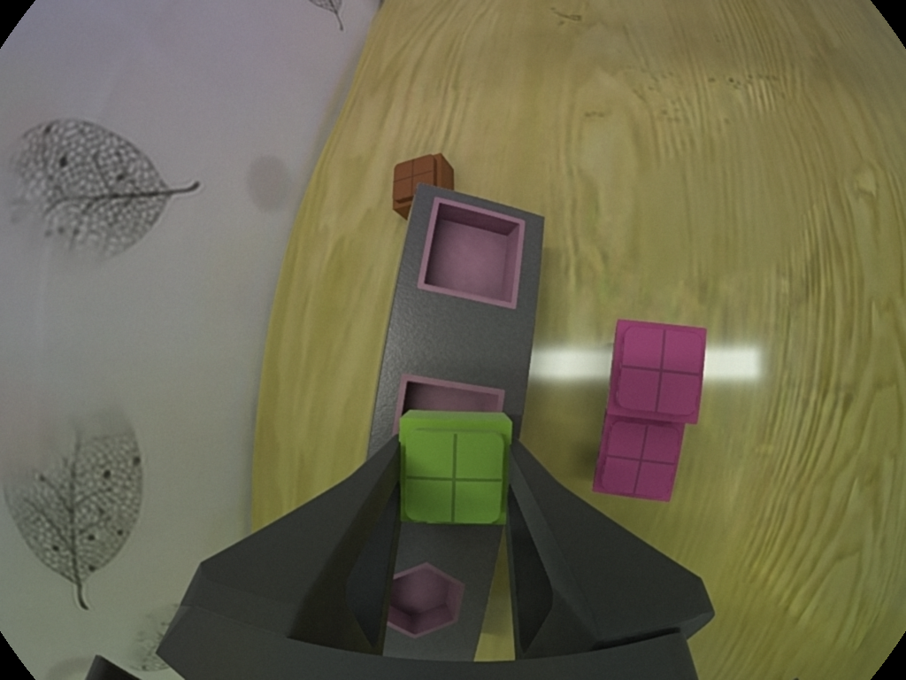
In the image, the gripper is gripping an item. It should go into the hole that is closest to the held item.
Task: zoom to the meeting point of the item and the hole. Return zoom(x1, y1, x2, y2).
zoom(310, 360, 550, 600)
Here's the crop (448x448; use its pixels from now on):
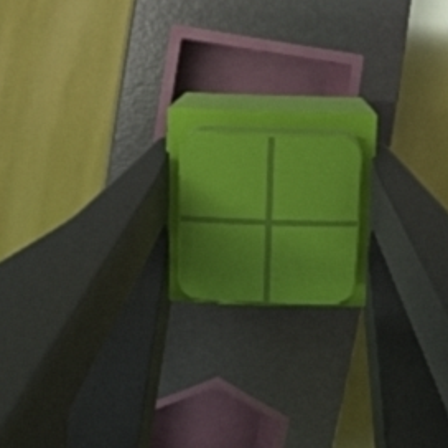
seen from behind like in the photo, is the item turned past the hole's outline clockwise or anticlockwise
anticlockwise
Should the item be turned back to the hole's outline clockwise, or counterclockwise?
clockwise
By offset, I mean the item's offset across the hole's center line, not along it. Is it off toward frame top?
No
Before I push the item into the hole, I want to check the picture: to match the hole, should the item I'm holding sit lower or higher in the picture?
higher
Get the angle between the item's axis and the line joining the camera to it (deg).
14
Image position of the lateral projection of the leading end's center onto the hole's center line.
(269, 148)
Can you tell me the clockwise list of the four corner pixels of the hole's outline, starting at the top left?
(181, 36), (352, 64), (325, 233), (153, 215)
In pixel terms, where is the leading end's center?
(271, 182)
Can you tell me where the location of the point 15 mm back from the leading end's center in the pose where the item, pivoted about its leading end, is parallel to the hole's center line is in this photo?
(293, 200)
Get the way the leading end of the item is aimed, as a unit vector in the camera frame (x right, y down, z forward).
[0.02, 0.07, 1.00]
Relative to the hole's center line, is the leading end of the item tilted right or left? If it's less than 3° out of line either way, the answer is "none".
right
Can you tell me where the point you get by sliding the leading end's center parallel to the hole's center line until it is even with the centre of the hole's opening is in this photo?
(257, 171)
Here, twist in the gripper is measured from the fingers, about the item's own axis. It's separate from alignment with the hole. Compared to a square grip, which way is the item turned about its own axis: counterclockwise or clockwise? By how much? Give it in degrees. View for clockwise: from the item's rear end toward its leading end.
0°
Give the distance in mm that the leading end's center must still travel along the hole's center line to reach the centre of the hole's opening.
Unclear from nearly end-on: roughly 2 to 16 mm. A look from the side would settle it.
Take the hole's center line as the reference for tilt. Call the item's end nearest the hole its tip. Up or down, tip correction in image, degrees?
Down 3°
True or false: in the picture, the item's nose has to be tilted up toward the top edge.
False
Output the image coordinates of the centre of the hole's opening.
(255, 139)
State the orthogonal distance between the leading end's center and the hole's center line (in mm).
6
